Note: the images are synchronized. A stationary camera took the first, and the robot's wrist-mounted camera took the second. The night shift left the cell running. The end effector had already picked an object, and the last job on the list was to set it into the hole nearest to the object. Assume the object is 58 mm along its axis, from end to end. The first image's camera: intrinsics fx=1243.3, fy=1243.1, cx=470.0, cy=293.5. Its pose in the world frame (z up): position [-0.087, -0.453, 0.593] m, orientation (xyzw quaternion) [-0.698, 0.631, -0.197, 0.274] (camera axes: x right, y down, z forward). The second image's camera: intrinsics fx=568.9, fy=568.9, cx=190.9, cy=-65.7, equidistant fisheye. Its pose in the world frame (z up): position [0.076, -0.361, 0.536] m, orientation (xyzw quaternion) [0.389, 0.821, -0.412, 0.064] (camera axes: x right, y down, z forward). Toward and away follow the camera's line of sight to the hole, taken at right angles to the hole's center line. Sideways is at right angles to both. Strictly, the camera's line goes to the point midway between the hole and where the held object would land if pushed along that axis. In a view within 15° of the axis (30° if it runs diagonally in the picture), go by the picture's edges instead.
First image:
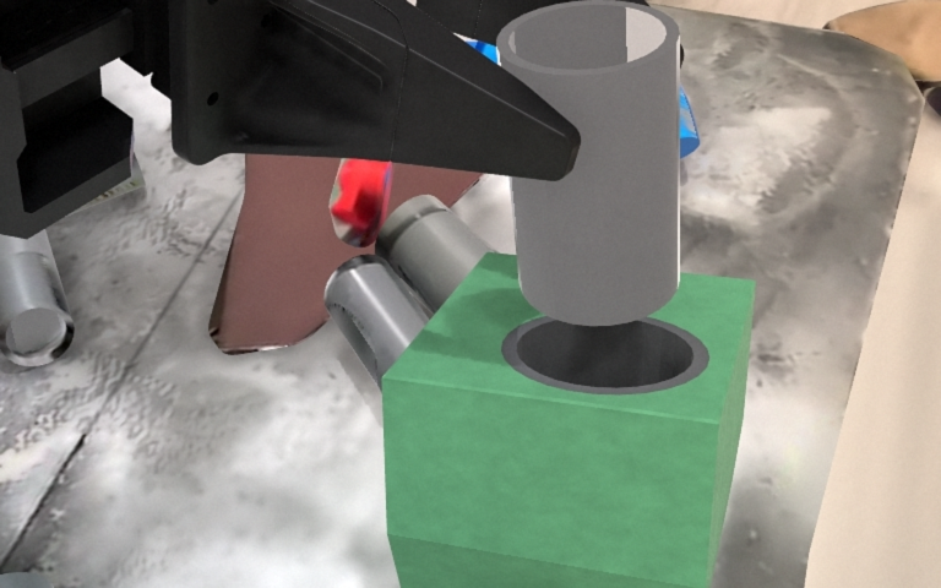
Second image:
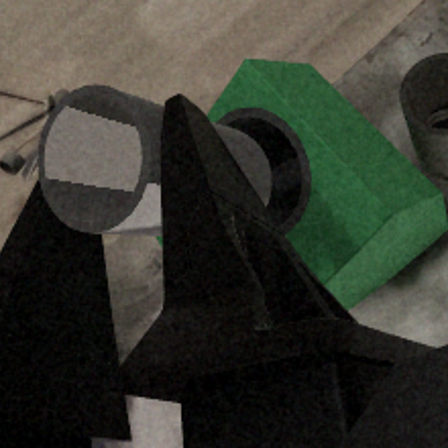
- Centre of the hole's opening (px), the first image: (604, 349)
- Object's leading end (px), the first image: (598, 279)
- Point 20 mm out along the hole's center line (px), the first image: (608, 266)
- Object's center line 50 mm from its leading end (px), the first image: (588, 72)
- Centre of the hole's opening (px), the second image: (251, 174)
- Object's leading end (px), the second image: (220, 181)
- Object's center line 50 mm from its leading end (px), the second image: (111, 162)
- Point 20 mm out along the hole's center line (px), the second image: (209, 180)
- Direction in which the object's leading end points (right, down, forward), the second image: [0.54, 0.43, 0.73]
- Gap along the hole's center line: 17.2 mm
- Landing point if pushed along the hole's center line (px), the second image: (256, 176)
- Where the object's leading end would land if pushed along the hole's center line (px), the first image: (596, 350)
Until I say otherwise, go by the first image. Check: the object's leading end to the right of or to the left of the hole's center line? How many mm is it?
Left, 1.9 mm
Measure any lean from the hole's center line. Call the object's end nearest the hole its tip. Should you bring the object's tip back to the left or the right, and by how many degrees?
The left, 3.9°
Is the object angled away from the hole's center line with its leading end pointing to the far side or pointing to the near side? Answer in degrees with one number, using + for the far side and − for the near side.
15.0
